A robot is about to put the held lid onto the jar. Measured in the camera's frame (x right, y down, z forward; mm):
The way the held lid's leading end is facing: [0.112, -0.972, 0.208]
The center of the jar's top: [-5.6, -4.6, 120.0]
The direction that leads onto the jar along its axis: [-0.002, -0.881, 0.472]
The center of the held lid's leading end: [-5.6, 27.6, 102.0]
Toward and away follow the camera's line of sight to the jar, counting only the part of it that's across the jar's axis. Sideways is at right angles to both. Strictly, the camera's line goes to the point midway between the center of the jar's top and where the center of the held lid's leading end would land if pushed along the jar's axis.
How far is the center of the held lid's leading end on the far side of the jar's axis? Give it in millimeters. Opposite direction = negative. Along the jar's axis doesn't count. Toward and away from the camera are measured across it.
-0.7

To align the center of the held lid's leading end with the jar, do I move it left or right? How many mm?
Right, 0.1 mm

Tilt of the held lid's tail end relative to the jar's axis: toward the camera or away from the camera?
Away

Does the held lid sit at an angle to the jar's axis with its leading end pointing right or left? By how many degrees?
Right, 6°
